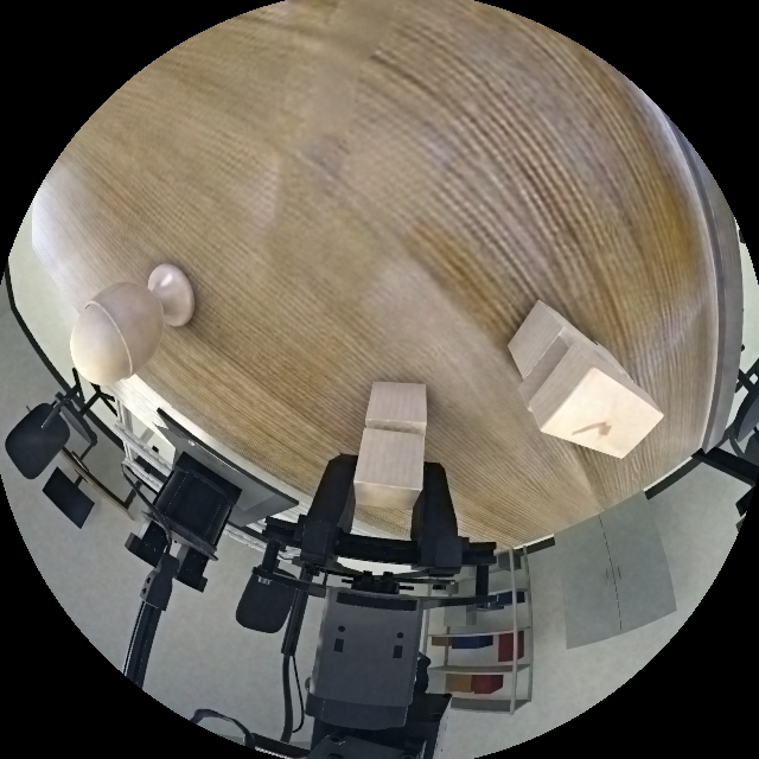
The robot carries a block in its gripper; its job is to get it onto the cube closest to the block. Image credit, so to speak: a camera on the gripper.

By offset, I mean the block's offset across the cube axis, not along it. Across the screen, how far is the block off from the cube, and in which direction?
1.6 mm to the left

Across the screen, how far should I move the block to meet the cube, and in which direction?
1.6 mm to the right

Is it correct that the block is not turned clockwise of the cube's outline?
No

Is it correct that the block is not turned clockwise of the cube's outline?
No

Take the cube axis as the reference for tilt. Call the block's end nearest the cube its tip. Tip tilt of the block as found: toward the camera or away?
As found, the tip is tilted 7° toward the camera.
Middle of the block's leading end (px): (391, 445)
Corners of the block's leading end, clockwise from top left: (364, 426), (424, 433), (414, 461), (363, 455)
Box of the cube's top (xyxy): [364, 418, 427, 459]
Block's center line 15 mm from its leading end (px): (388, 471)
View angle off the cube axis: 51°
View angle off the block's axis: 59°
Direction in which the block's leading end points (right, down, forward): [0.12, -0.70, 0.71]
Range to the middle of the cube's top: 14.0 cm
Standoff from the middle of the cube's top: 1.8 mm
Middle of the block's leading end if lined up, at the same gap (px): (395, 443)
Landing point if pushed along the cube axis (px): (392, 443)
